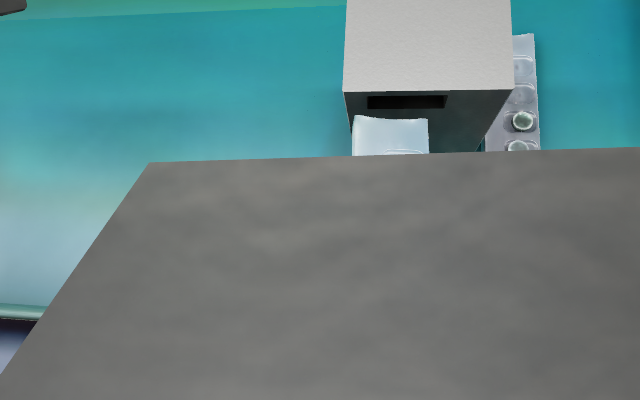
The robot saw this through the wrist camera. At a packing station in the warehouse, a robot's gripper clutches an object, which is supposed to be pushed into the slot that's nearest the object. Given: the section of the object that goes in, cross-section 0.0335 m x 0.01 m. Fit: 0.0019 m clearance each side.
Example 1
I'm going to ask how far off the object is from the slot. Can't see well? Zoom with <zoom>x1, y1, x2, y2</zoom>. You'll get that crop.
<zoom>300, 40, 530, 270</zoom>
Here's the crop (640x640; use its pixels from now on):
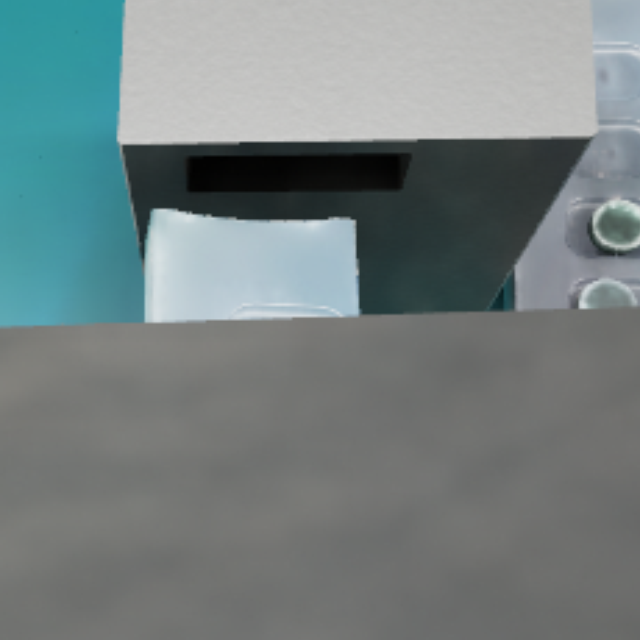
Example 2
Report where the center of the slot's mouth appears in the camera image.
(294, 173)
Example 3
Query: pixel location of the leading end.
(248, 228)
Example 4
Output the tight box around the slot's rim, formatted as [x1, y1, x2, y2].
[183, 153, 413, 192]
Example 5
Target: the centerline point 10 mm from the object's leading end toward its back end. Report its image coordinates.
(249, 280)
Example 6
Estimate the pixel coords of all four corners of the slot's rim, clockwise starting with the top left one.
(183, 156), (413, 153), (401, 190), (186, 192)
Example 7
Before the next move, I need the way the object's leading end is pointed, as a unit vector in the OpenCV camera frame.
[0.04, -0.93, 0.36]
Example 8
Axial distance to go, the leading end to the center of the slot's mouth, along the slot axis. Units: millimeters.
11.1 mm
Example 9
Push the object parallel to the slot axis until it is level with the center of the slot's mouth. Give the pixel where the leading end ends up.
(249, 167)
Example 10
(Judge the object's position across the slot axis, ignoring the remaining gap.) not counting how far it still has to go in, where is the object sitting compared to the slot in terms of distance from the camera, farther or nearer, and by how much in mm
nearer, 2.6 mm
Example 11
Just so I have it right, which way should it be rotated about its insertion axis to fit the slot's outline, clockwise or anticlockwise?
Anticlockwise
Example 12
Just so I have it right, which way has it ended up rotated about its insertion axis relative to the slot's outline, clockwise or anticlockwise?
Clockwise
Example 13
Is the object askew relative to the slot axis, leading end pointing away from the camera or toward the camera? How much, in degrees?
away, 8 degrees
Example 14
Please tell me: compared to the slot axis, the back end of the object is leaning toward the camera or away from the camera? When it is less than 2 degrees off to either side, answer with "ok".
toward
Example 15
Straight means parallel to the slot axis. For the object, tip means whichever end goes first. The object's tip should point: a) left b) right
b
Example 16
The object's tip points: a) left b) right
a
